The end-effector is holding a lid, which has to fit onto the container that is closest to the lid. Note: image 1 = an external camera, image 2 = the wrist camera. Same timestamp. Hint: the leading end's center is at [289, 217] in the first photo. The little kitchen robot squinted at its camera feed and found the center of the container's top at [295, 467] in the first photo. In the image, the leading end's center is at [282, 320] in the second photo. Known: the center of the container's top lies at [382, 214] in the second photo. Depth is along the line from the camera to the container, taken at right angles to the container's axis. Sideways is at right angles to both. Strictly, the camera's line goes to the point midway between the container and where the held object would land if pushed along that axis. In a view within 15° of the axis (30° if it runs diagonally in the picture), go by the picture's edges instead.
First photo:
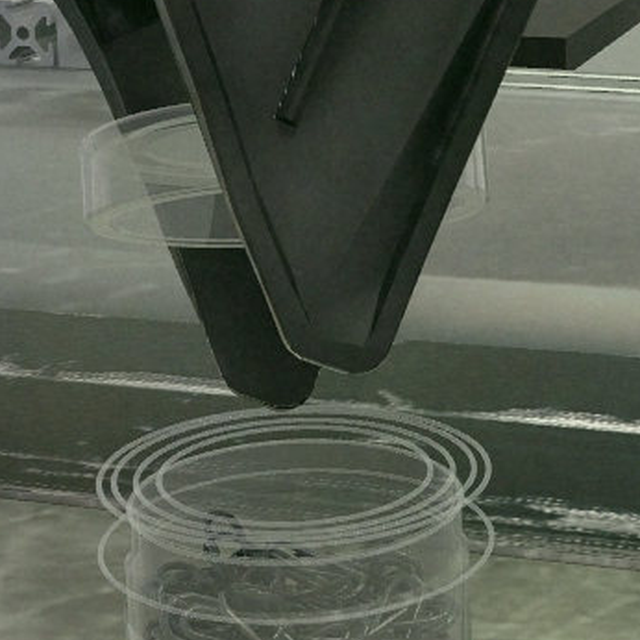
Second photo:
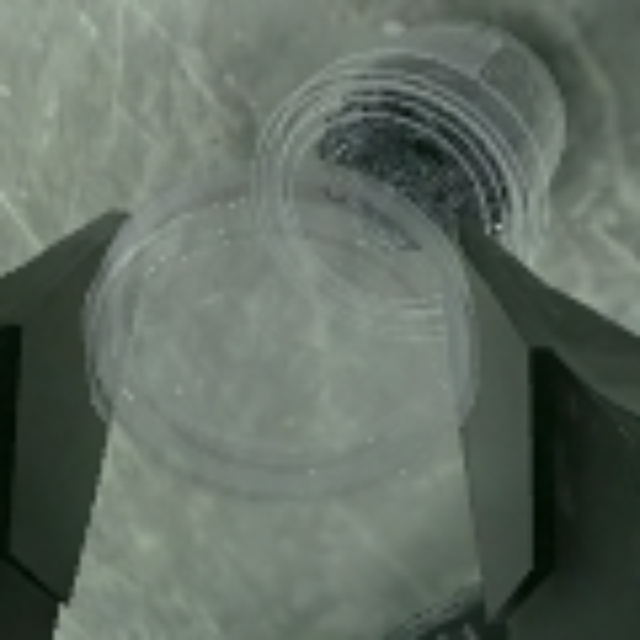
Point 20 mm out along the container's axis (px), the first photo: [291, 341]
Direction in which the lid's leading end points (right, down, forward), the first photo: [0.08, 0.99, -0.12]
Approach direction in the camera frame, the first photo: [0.00, 0.96, 0.27]
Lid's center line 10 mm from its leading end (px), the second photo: [278, 363]
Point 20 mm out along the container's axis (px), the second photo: [343, 263]
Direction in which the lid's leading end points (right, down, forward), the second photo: [0.05, -0.47, 0.88]
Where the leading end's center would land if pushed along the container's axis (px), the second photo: [372, 211]
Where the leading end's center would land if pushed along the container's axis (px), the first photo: [297, 472]

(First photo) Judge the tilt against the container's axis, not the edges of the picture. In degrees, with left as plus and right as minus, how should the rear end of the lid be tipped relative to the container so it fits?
-1.7°

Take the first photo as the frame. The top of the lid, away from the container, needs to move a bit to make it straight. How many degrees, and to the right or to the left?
1.7° to the right

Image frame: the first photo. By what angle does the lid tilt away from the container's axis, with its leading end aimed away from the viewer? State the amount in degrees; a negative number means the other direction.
-23.0

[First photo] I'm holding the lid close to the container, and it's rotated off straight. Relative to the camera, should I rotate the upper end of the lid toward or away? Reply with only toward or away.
toward

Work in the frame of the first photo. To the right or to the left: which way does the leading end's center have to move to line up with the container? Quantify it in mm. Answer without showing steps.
0.3 mm left
